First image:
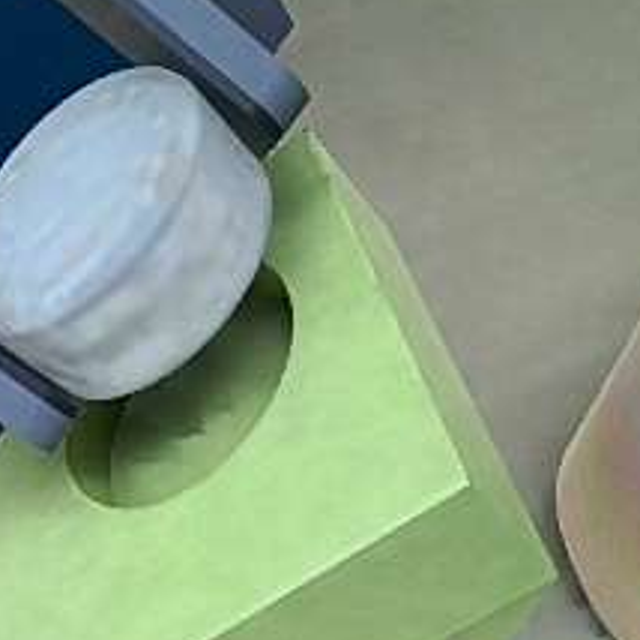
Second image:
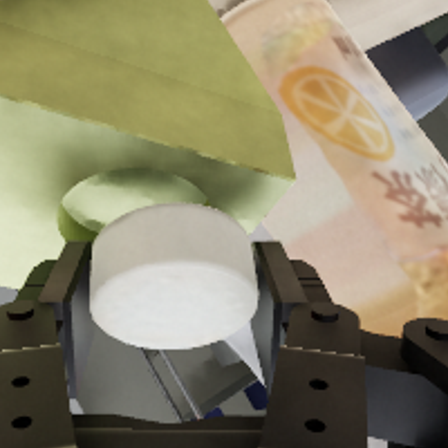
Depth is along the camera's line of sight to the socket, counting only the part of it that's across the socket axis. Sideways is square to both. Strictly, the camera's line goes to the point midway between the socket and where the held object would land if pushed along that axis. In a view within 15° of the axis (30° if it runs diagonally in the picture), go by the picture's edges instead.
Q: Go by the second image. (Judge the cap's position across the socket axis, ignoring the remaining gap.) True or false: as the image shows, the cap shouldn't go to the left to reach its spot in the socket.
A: False
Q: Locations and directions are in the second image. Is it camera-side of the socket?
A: Yes.
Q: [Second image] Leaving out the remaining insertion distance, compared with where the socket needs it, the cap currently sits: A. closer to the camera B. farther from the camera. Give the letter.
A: A
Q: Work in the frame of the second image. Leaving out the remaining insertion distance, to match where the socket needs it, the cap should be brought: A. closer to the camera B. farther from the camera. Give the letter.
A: B
